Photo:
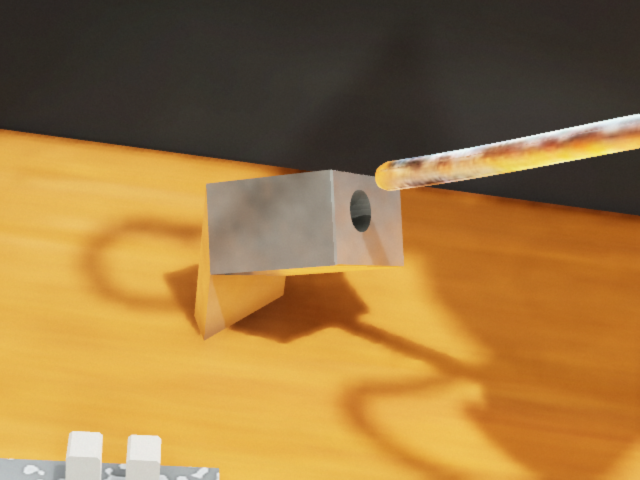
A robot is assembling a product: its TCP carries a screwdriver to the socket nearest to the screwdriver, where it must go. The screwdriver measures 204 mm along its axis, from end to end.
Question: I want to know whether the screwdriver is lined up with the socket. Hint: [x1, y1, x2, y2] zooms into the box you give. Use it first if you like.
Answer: [280, 100, 490, 310]
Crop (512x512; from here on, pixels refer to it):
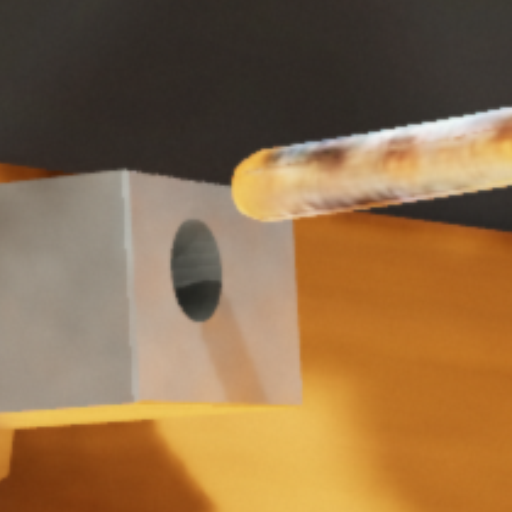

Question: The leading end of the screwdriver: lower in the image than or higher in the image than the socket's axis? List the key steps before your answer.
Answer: Leading end at (247, 188), socket at (196, 270)
Gap along the axis ≈ 9.8 mm
Pushed straight in, it lands at (154, 198)
Its miss has a component of 75.5 px up in the image
Scale that way ≈ 10.6 px/mm
Offset = 75.5 / 10.6 = 7.1 mm
Answer: higher

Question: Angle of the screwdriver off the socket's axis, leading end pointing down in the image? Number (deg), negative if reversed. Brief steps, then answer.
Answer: Leading end at (247, 188)
20 mm back along its center line: (427, 165)
If it were straight, that would be at (448, 167)
The difference has a component of 3.7 px up in the image
At about 11.3 px/mm, that's 3.7 / 11.3 = 0.3 mm
Its back end leans asin(0.3 / 20) = 1° that way, so its leading end points down in the image
Answer: 1

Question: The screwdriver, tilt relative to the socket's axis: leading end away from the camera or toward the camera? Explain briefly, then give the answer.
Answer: Leading end at (247, 188)
20 mm back along its center line: (427, 165)
If it were straight, that would be at (448, 167)
The difference has a component of 16.5 px toward the camera
At about 4.48 px/mm, that's 16.5 / 4.48 = 3.7 mm
Its back end leans asin(3.7 / 20) = 11° that way, so its leading end points away from the camera
Answer: away

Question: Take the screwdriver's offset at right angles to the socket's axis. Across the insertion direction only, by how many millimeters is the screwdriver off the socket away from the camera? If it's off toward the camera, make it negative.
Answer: -7.0 mm

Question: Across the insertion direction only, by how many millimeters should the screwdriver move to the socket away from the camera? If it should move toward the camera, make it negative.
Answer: +7.0 mm

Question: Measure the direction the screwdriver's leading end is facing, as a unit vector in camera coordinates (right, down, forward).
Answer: [-0.76, 0.07, 0.64]

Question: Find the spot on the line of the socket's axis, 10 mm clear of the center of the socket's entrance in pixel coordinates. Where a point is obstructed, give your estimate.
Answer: (290, 261)

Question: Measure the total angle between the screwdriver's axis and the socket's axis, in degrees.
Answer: 11
